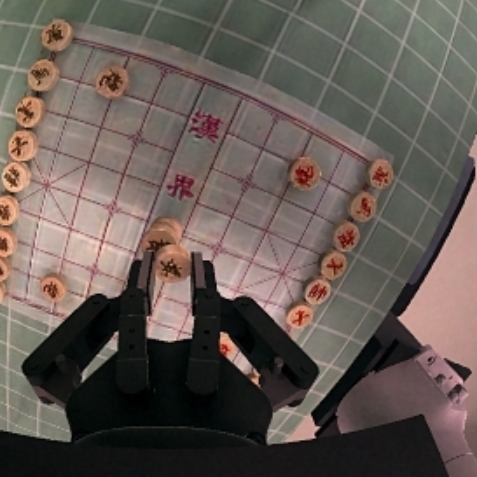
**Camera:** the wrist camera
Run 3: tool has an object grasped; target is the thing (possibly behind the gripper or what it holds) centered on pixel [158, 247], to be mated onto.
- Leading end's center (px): [172, 259]
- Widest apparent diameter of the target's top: 37 px
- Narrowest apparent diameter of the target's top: 35 px
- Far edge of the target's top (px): [154, 263]
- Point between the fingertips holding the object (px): [172, 269]
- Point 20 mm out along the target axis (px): [155, 258]
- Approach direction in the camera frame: [-0.02, -0.40, 0.92]
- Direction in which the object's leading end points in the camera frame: [-0.06, -0.60, 0.80]
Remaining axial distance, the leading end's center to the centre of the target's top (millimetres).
Hard to tell at this size: about 1 to 23 mm. A closer look would help.
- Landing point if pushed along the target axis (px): [173, 256]
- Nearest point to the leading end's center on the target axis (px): [157, 250]
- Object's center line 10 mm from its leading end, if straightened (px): [171, 265]
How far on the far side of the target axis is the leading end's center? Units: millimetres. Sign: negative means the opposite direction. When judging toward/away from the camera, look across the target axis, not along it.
3.3
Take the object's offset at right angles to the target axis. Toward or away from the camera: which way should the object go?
Toward the camera
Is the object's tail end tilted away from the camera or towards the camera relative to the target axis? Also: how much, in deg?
Can't tell exactly from this view: somewhere between 0° and 29° away. A closer look or another angle would help.
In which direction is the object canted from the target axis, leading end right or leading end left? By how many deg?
Unclear from this view: somewhere between 13° left and 15° right. I'd look again from closer, or from another side.
